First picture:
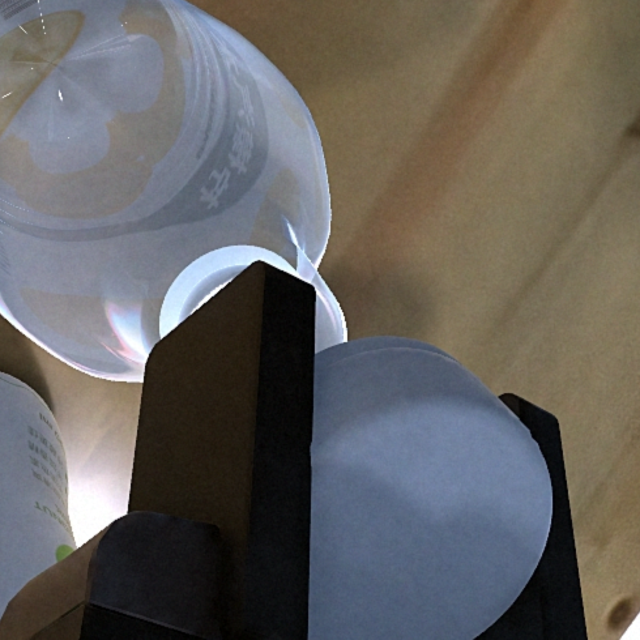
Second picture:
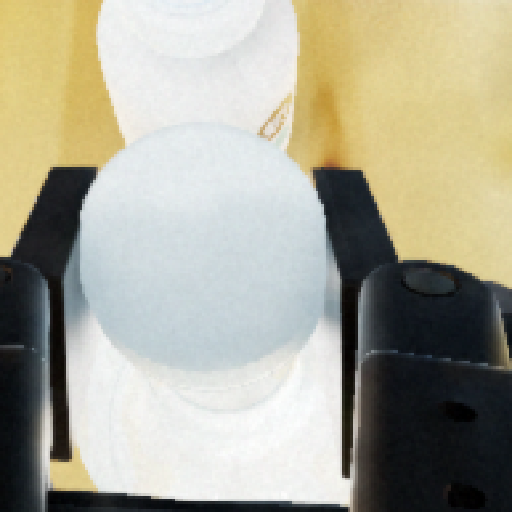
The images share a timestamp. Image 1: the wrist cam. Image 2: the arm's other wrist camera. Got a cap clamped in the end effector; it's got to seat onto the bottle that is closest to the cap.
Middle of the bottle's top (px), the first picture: (260, 352)
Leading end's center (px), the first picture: (362, 467)
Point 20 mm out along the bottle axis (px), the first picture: (310, 422)
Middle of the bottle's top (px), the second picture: (221, 335)
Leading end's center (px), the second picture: (206, 268)
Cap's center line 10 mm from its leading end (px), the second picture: (201, 248)
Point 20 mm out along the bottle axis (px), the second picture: (217, 310)
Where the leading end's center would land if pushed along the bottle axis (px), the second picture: (215, 319)
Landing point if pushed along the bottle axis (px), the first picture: (262, 335)
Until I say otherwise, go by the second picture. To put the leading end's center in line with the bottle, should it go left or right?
Right
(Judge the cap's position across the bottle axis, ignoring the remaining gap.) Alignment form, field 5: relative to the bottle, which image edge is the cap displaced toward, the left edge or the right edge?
Left edge
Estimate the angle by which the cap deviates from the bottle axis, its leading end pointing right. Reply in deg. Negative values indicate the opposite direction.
0
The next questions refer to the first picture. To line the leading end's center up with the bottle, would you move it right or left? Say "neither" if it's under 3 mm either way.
neither
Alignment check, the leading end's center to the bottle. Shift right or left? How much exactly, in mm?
0.4 mm left
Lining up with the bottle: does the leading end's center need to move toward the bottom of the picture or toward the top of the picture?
Down
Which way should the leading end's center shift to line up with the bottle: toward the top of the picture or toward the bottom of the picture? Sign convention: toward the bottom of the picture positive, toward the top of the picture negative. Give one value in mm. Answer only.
2.4
